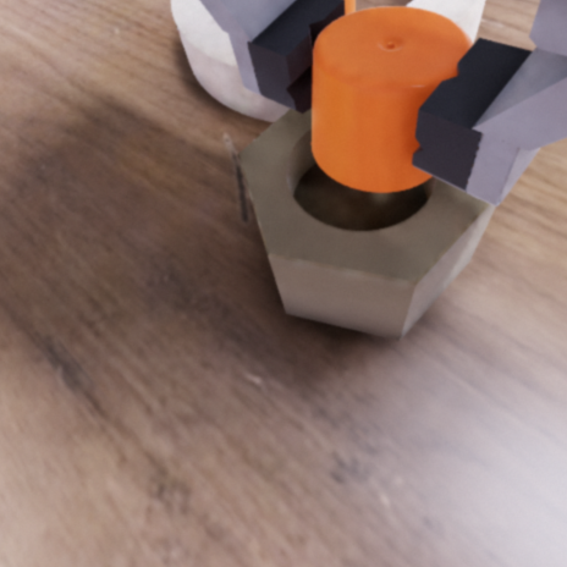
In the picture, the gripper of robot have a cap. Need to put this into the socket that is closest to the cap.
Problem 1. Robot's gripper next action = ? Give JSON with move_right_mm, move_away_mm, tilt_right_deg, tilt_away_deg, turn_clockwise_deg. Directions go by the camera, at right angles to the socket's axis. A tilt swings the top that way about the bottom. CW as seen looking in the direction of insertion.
{"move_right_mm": -3.3, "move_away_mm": -0.4, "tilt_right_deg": -3, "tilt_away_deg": -8, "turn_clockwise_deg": 0}
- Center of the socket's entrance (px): [358, 167]
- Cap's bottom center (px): [375, 145]
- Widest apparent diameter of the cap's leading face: 133 px
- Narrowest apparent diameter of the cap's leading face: 87 px
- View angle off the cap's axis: 47°
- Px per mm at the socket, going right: 4.6
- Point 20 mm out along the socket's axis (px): [360, 106]
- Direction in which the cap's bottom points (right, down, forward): [0.14, 0.66, 0.74]
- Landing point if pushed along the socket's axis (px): [374, 166]
